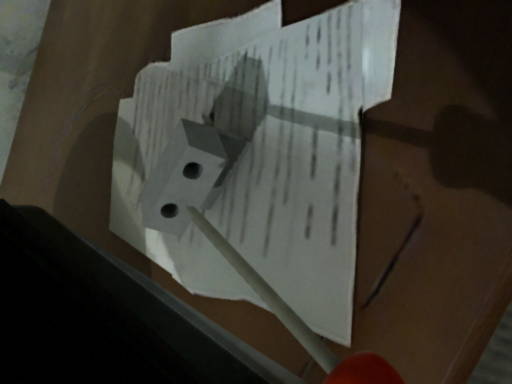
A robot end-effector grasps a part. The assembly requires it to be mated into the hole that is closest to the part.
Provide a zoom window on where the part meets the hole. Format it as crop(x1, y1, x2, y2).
crop(120, 150, 250, 280)
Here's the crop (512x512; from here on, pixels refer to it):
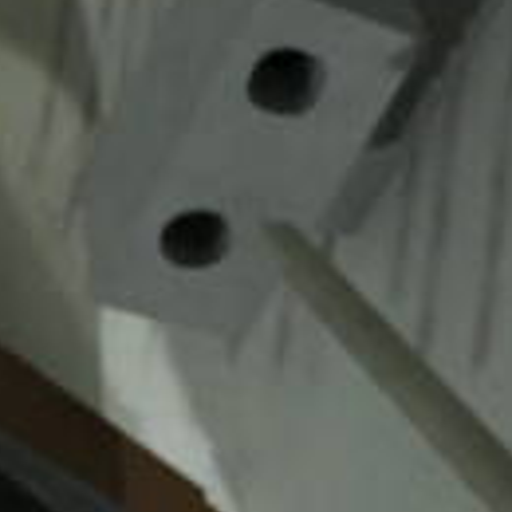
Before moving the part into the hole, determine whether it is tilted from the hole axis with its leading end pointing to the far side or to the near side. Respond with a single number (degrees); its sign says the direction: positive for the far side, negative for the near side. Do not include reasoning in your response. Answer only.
+7
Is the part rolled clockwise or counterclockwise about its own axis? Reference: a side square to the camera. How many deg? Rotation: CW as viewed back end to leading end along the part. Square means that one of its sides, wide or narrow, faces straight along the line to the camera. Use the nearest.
Unclear from this view: somewhere between 60° clockwise and 30° clockwise. I'd look again from closer, or from another side.
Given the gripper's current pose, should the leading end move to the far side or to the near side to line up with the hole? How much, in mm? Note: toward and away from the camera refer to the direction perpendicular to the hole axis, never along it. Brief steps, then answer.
Leading end at [263, 222], hole at [287, 82]
Gap along the axis ≈ 24.9 mm
Pushed straight in, it lands at [238, 116]
Its miss has a component of 21.1 px to the far side
Scale that way ≈ 5.9 px/mm
Offset = 21.1 / 5.9 = 3.6 mm
Answer: 3.6 mm to the near side
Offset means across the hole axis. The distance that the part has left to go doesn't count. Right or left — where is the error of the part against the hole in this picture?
Left
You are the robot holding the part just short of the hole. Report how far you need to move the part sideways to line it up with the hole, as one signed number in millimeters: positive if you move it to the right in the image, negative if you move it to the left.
+7.8 mm
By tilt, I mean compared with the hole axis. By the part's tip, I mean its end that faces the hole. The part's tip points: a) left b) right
a
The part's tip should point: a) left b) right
b
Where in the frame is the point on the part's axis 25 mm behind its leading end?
[344, 310]
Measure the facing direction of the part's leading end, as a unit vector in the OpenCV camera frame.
[-0.50, -0.39, 0.77]
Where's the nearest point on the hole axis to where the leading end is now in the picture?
[316, 186]
